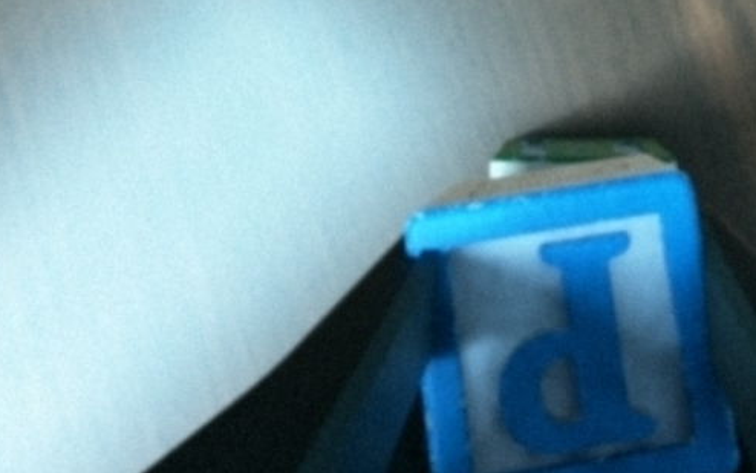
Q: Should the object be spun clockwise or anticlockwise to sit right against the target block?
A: clockwise
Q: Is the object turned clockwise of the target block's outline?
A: No.
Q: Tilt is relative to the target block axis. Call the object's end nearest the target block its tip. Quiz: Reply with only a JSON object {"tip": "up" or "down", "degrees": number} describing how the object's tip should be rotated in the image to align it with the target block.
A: {"tip": "up", "degrees": 4}
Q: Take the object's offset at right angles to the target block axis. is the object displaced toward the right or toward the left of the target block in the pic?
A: toward the left
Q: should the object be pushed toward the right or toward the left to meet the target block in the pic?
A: toward the right
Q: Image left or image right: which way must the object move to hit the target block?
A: Image right
